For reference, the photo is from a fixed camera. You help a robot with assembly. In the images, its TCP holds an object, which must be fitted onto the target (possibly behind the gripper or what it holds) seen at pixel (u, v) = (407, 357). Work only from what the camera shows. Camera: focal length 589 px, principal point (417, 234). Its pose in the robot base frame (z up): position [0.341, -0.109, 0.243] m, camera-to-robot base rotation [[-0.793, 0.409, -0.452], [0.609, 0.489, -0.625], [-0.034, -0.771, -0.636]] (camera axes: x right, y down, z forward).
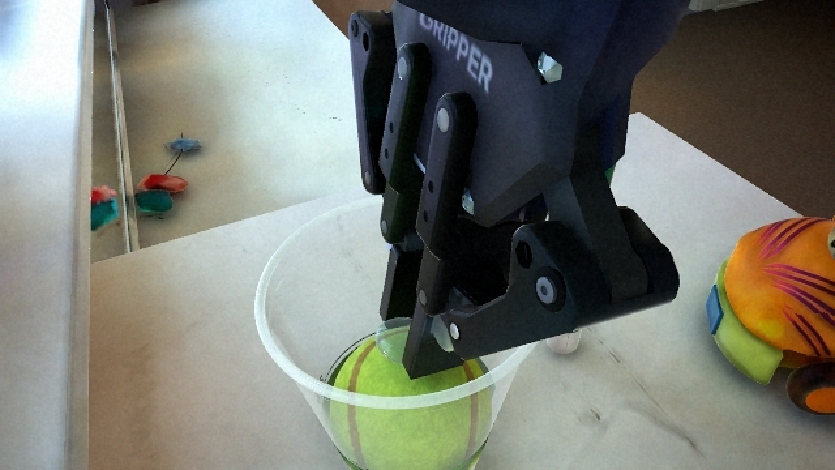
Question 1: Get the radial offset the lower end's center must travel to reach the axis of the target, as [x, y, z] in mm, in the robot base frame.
[-1.1, 1.2, 0.0]
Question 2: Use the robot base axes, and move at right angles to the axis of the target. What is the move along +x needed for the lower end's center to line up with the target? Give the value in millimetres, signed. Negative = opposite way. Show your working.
Move right ≈ 1.6 mm, along [-0.84, 0.55, 0.00]
Move farther from the camera ≈ -0.4 mm, along [-0.55, -0.84, 0.00]
x: 1.6 × -0.84 + -0.4 × -0.55 = -1.1 mm
Answer: -1.1
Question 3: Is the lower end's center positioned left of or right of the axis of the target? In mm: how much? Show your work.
Lower end at (402, 345), target at (407, 357)
Gap along the axis ≈ 6.2 mm
Pushed straight on, it lands at (402, 356)
Its miss has a component of 4.2 px left
Scale that way ≈ 2.72 px/mm
Offset = 4.2 / 2.72 = 1.5 mm
Answer: left, 1.5 mm
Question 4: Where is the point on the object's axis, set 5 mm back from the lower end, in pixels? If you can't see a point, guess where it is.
(405, 336)
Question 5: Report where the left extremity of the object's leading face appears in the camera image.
(374, 342)
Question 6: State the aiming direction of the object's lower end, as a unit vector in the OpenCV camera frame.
[-0.25, 0.75, 0.61]
